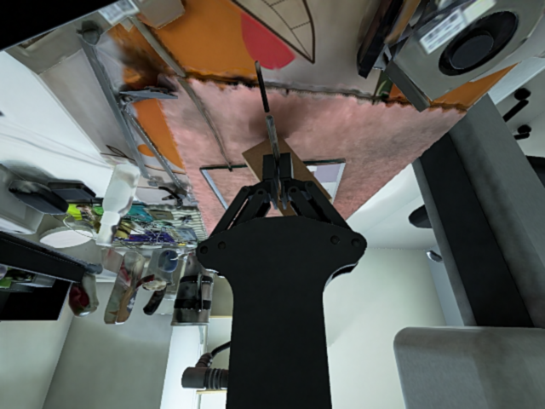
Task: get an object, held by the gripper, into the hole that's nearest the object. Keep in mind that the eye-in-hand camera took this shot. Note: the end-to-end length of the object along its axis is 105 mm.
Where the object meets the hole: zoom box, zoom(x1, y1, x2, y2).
zoom(250, 160, 350, 260)
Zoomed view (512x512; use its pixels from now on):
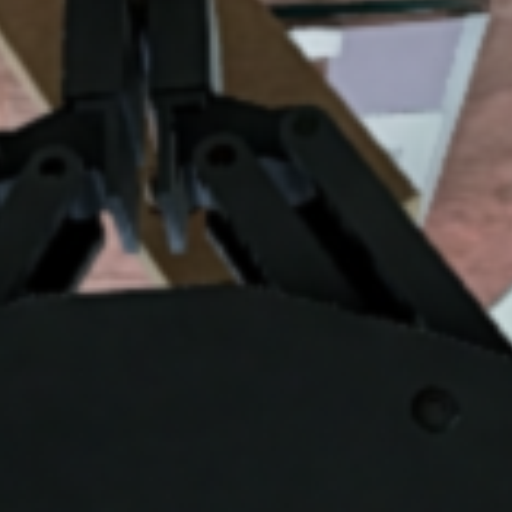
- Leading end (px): (175, 193)
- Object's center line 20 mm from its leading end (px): (159, 111)
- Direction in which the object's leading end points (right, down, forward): [0.16, 0.57, 0.80]
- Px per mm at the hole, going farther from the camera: 4.8
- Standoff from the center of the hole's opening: 0.0251 m
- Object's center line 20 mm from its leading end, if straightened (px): (162, 129)
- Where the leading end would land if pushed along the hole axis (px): (189, 258)

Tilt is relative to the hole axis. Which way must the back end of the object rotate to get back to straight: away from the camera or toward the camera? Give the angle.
Toward the camera, 9°

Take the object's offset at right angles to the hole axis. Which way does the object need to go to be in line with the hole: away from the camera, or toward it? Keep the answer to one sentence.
It needs to go away from the camera.

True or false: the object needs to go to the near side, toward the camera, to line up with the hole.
False
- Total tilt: 9°
